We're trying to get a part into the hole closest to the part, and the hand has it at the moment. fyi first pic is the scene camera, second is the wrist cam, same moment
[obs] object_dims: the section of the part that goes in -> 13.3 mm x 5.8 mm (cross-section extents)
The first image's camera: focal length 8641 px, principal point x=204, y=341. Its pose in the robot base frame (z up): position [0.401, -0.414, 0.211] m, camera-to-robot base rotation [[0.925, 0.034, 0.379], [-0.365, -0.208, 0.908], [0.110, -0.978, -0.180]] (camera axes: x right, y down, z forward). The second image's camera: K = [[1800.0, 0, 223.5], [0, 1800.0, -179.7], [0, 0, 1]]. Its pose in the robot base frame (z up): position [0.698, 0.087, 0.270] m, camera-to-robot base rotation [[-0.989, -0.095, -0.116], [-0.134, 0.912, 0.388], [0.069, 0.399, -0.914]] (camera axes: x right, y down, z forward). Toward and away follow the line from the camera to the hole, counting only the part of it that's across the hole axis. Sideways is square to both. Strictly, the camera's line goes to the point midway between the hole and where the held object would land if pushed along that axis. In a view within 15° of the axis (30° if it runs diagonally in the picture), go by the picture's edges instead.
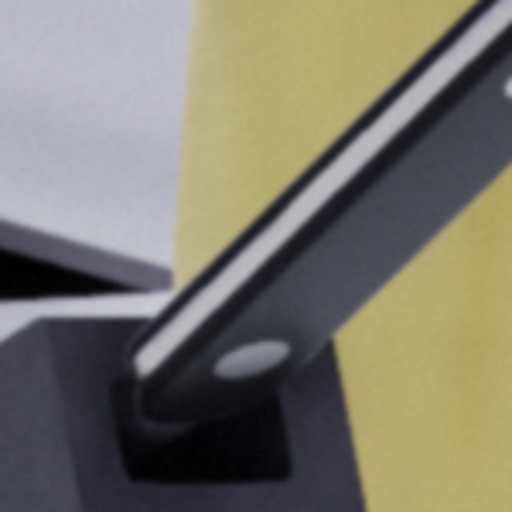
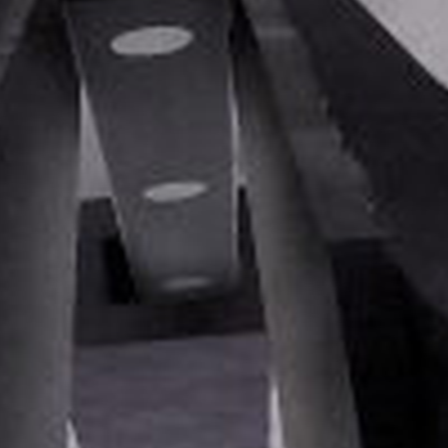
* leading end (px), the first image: x=168, y=400
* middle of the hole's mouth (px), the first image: x=201, y=430
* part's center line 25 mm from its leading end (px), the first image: x=318, y=254
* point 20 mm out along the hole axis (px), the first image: x=329, y=350
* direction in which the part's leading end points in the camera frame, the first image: [-0.49, 0.47, 0.73]
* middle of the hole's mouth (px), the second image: x=163, y=265
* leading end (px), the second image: x=187, y=280
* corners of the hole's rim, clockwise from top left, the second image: x=98, y=237, x=223, y=227, x=229, y=294, x=101, y=305
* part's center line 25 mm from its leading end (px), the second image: x=181, y=237
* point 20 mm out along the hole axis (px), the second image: x=156, y=206
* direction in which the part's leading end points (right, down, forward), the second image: [0.01, 0.43, 0.90]
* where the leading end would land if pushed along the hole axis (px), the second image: x=187, y=281
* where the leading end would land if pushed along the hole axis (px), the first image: x=165, y=401
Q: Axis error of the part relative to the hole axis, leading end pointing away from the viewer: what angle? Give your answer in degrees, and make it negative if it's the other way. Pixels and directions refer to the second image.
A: 9
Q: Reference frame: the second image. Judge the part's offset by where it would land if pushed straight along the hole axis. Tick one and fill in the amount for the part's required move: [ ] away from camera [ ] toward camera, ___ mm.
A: Away from camera, 2.6 mm
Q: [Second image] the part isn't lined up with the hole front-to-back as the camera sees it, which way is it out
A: forward, toward the camera
